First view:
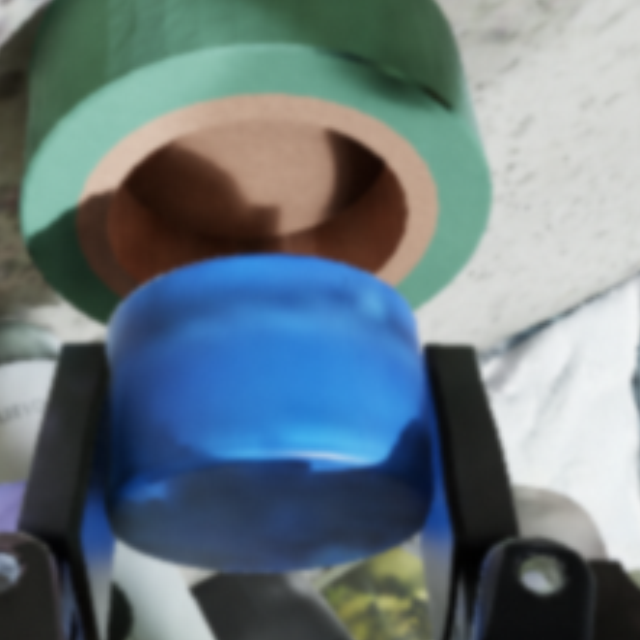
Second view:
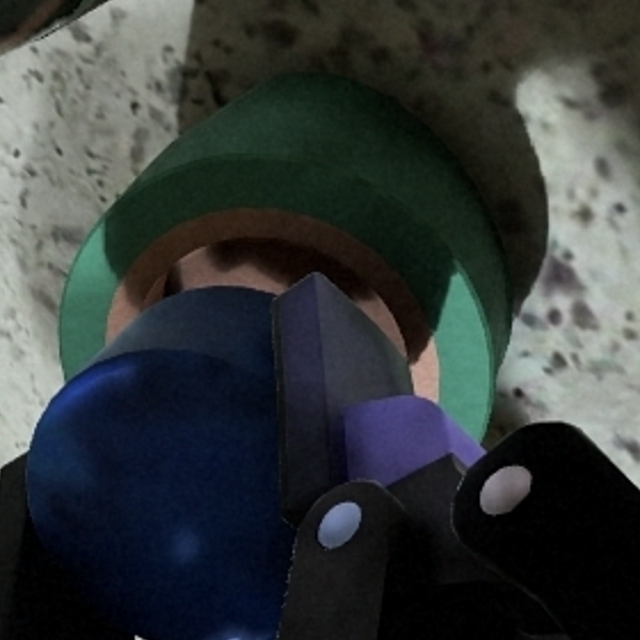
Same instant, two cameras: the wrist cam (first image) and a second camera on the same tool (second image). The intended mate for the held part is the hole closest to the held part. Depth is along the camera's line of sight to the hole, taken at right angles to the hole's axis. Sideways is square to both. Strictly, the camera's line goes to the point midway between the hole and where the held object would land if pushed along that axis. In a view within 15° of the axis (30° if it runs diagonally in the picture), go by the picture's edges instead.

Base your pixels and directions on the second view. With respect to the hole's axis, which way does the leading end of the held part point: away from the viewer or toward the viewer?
away
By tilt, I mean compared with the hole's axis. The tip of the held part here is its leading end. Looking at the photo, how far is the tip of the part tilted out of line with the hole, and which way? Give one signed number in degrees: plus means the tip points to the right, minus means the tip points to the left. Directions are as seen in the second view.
4°
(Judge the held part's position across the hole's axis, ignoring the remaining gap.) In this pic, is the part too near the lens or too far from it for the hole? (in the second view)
Too near
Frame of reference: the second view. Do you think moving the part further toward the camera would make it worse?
Yes
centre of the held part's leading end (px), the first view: (261, 335)
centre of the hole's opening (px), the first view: (257, 227)
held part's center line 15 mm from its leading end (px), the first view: (265, 438)
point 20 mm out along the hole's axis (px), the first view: (266, 343)
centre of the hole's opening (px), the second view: (268, 370)
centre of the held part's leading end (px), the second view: (241, 425)
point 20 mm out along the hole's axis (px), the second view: (237, 435)
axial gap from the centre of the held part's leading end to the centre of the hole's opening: 18.3 mm
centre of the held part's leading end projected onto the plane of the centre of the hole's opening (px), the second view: (270, 367)
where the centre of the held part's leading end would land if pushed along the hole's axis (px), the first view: (254, 229)
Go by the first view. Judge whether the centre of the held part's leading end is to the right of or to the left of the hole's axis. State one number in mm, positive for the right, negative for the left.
-0.6
